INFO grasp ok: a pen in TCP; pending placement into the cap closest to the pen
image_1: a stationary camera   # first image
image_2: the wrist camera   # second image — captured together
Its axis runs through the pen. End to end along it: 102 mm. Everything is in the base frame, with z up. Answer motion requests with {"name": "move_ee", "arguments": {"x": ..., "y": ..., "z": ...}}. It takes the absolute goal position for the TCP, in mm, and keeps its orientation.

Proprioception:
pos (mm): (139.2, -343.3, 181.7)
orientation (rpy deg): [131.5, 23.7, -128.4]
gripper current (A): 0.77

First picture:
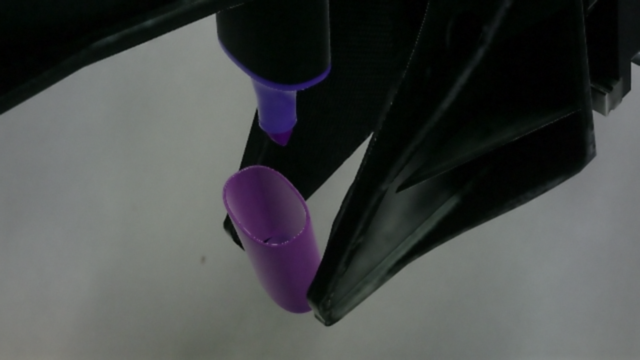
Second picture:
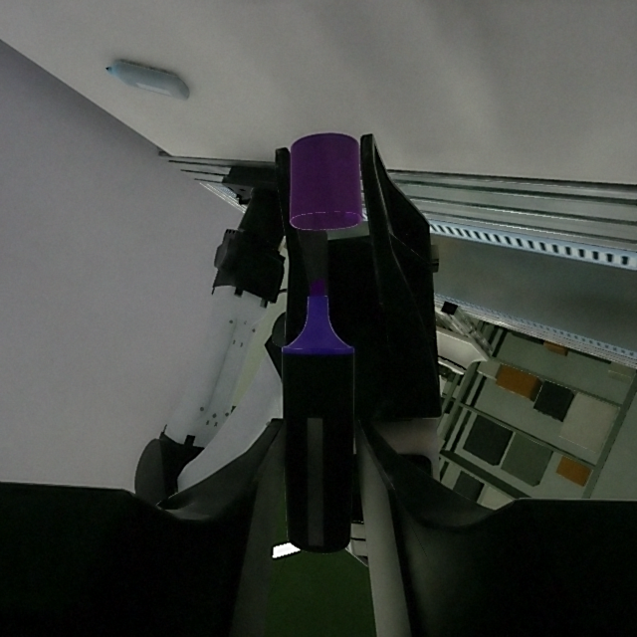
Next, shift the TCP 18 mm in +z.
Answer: {"name": "move_ee", "arguments": {"x": 139.2, "y": -343.3, "z": 199.7}}
